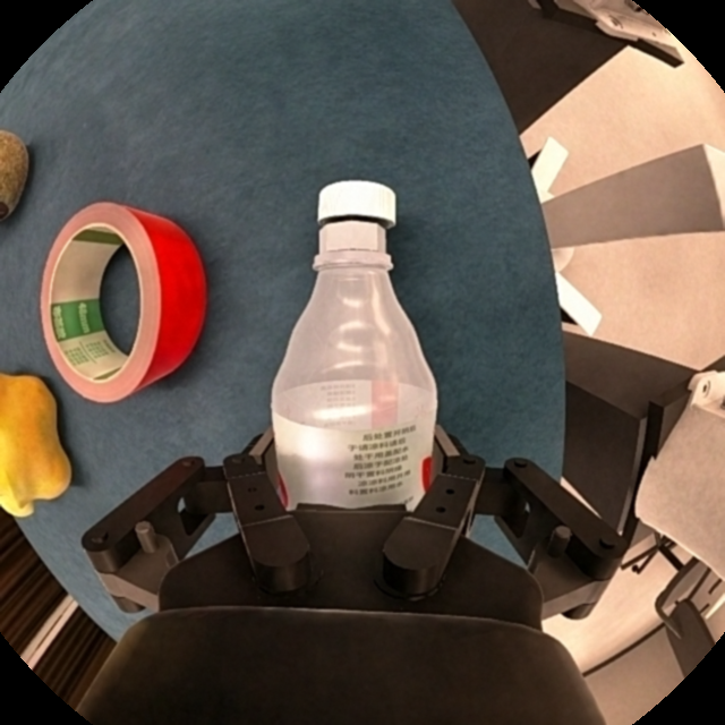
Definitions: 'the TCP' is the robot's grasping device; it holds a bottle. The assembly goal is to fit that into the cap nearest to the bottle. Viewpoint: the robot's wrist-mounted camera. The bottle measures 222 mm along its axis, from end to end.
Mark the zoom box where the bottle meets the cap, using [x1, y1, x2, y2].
[210, 210, 500, 500]
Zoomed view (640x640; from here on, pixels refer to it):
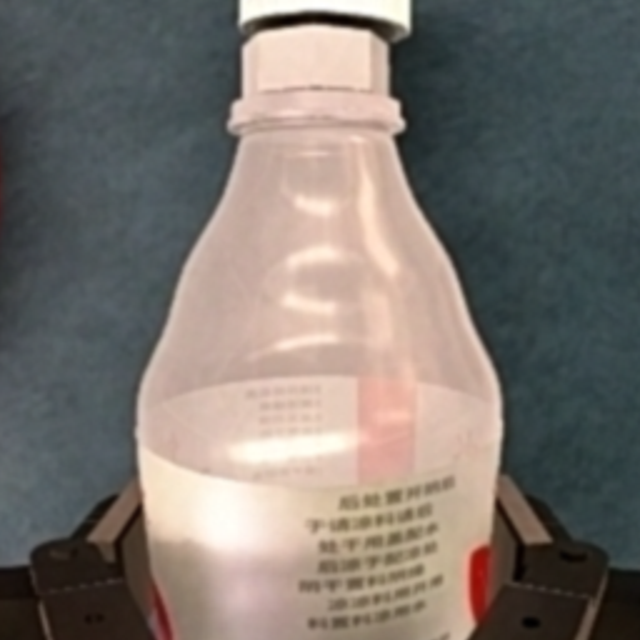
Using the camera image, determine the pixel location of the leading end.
(315, 44)
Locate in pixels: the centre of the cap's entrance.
(324, 30)
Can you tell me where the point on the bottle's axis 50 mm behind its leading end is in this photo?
(316, 314)
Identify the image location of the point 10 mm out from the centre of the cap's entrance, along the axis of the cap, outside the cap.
(322, 81)
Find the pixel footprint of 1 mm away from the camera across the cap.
1.1
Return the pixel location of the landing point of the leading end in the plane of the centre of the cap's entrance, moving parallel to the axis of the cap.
(315, 27)
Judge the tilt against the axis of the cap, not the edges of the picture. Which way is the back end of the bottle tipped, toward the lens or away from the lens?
Toward the lens
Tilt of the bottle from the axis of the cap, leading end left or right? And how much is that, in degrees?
Left, 2°
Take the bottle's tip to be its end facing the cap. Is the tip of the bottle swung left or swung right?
It's swung left.
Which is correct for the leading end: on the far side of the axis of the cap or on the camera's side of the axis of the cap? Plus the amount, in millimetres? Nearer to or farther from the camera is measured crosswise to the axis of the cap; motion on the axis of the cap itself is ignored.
Unclear from this view: somewhere between 8.0 mm to the camera's side and 3.0 mm to the far side. I'd look again from closer, or from another side.
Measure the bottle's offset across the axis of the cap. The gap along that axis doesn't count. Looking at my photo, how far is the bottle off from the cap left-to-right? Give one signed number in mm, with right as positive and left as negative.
-1.6 mm
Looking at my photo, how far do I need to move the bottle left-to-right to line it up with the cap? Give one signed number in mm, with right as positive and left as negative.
+1.6 mm
